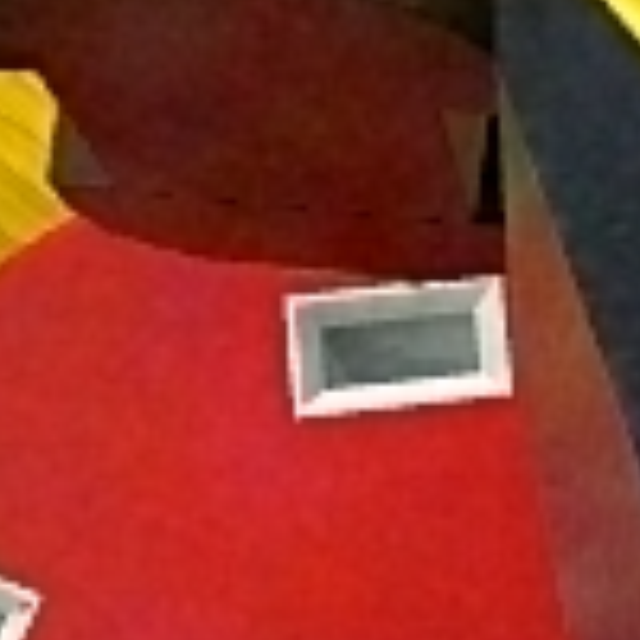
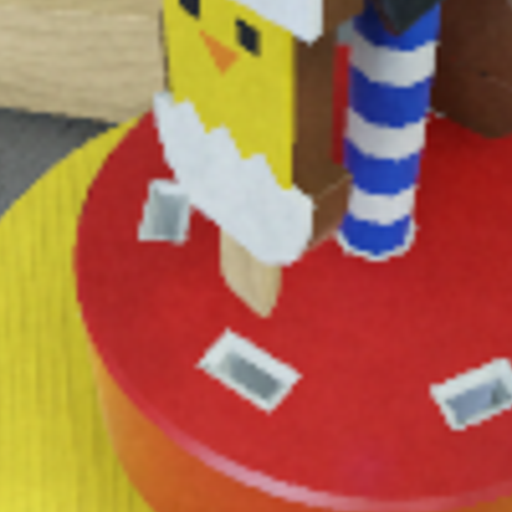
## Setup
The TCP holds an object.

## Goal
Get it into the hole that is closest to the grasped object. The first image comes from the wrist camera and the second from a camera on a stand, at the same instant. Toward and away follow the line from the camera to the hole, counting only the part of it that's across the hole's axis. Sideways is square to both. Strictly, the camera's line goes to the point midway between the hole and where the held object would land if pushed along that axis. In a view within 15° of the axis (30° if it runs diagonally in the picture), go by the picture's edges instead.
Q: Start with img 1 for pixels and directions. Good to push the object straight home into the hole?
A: Not yet. Twist the object 12 degrees anticlockwise, as seen from its upper end. Then push it straight in.

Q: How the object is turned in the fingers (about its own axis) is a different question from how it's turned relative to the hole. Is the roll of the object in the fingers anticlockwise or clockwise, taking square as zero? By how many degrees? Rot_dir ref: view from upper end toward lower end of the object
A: 10 degrees clockwise
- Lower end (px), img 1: [362, 269]
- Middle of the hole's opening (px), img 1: [397, 345]
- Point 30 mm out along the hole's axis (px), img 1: [340, 217]
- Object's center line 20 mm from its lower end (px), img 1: [323, 183]
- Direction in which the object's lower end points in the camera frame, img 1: [0.11, 0.22, 0.97]
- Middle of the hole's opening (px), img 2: [248, 369]
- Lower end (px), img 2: [249, 299]
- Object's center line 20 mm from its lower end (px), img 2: [250, 194]
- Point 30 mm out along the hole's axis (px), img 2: [249, 237]
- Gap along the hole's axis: 17.6 mm
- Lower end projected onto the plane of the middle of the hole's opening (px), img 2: [248, 371]
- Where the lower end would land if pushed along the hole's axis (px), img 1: [394, 340]

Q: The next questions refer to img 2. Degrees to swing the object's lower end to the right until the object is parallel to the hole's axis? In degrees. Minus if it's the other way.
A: 1

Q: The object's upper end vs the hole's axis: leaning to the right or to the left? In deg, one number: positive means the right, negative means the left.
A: 1

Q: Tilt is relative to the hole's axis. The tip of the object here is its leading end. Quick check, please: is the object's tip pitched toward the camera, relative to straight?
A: Yes
